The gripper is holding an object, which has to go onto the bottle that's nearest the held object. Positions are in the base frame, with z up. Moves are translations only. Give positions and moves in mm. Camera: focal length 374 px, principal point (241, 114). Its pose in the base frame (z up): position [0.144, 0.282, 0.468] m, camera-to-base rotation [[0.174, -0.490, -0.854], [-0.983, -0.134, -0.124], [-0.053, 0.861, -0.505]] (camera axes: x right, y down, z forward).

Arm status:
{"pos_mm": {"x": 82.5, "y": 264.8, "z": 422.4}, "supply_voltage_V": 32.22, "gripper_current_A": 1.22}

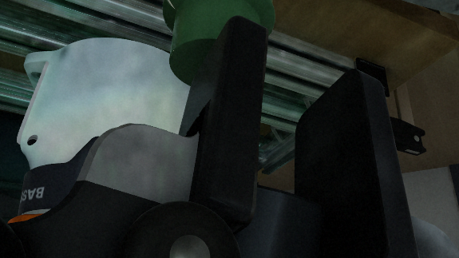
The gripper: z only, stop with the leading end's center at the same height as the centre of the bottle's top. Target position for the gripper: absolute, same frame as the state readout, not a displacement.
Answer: {"x": 82.5, "y": 264.8, "z": 391.8}
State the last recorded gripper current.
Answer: 1.22 A
